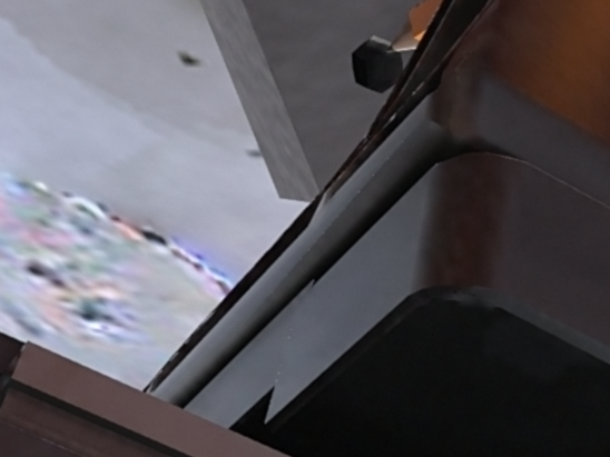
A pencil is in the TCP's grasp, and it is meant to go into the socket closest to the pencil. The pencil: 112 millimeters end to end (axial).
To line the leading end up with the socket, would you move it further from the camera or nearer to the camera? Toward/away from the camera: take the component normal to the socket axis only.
Further
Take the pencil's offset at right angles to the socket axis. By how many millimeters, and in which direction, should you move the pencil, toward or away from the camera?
2 mm away from the camera
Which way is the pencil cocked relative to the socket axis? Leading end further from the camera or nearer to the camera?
Nearer
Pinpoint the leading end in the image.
(386, 51)
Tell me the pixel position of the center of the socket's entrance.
(377, 64)
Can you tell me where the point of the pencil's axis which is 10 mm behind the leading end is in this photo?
(412, 35)
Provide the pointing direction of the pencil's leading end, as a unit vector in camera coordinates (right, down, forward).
[-0.39, 0.31, 0.87]
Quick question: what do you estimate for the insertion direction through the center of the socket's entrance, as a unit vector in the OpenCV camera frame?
[-0.27, 0.16, 0.95]
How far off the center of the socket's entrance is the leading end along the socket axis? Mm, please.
15 mm
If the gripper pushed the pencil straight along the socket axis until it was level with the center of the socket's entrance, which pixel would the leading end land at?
(363, 59)
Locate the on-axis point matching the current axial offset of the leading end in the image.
(401, 57)
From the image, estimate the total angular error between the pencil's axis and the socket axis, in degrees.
12°
